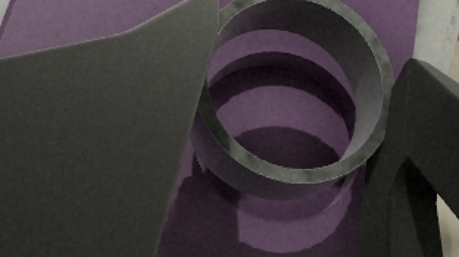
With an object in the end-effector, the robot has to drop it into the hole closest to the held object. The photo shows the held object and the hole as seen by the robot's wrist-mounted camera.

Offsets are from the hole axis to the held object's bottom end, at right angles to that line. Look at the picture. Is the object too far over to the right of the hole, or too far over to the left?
left
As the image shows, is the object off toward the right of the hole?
No
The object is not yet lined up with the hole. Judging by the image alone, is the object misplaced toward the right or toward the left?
Toward the left
